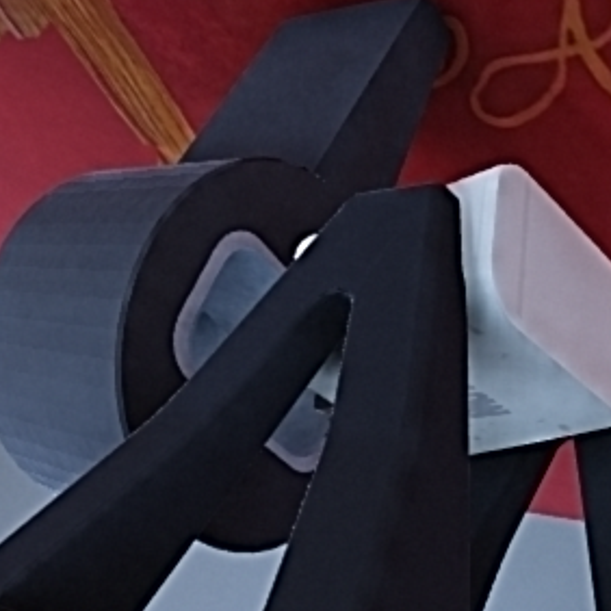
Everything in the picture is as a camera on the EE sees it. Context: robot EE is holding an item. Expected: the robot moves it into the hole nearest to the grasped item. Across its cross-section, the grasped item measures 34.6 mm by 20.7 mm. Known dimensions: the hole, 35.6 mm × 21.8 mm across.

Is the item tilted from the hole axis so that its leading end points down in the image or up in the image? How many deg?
down, 15°
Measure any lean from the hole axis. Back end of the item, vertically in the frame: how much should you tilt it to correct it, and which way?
15°, down
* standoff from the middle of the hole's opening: 10.8 mm
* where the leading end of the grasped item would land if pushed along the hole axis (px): (235, 368)
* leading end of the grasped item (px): (289, 375)
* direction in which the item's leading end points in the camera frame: [-0.79, 0.32, 0.52]
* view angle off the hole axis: 48°
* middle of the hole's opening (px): (276, 357)
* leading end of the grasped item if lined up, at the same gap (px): (329, 362)
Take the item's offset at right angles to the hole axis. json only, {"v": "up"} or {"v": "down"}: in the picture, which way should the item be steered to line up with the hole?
{"v": "up"}
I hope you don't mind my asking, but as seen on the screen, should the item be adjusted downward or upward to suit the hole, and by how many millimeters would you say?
Upward, 2.4 mm
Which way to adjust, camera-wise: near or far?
Far.
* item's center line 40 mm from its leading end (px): (534, 310)
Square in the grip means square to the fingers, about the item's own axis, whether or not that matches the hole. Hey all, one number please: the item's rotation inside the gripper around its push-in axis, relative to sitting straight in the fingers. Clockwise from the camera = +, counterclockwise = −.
2°
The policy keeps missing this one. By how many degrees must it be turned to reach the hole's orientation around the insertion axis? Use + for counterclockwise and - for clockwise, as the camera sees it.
-5°
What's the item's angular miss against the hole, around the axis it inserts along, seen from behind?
5 degrees counterclockwise
